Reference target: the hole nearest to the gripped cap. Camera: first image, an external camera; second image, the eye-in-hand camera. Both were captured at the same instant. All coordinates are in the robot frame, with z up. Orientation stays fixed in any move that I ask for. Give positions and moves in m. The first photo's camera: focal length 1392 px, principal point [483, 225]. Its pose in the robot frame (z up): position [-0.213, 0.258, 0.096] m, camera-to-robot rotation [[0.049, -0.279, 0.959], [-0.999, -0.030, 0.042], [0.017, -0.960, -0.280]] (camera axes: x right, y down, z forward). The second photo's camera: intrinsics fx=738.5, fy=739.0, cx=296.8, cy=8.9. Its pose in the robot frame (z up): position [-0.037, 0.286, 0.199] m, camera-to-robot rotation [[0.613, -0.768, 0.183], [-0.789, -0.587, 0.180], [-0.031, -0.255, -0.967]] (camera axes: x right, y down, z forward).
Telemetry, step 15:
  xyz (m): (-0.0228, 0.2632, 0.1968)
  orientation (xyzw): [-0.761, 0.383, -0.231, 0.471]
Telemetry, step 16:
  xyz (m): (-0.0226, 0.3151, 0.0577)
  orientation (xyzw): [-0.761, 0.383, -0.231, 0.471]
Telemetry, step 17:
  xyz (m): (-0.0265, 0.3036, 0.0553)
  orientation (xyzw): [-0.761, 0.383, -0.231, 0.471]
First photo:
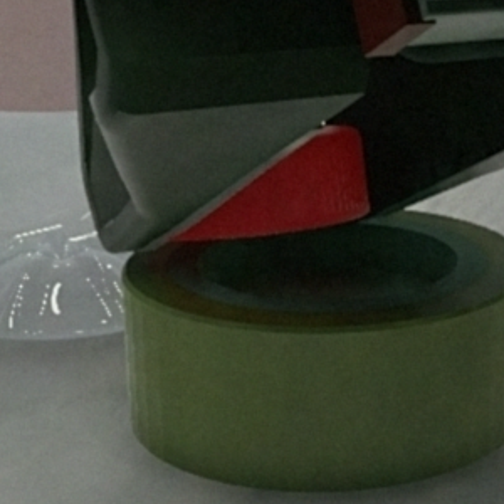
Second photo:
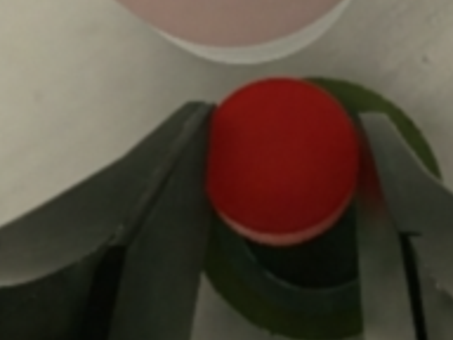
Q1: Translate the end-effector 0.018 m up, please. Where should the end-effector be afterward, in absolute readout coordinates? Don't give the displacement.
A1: (-0.0265, 0.3036, 0.0733)
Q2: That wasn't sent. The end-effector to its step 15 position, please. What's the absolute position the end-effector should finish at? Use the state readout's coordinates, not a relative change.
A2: (-0.0228, 0.2632, 0.1968)
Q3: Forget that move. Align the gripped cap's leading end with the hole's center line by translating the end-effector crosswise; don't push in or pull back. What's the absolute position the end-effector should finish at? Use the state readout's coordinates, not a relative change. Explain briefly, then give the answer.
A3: Now at (-0.0265, 0.3036, 0.0553)
Move by (-0.0017, -0.0105, 0.0000)
x: -0.0265 - 0.0017 = -0.0282
y: 0.3036 - 0.0105 = 0.2931
z: 0.0553 + 0.0000 = 0.0553
So: (-0.0282, 0.2931, 0.0553)
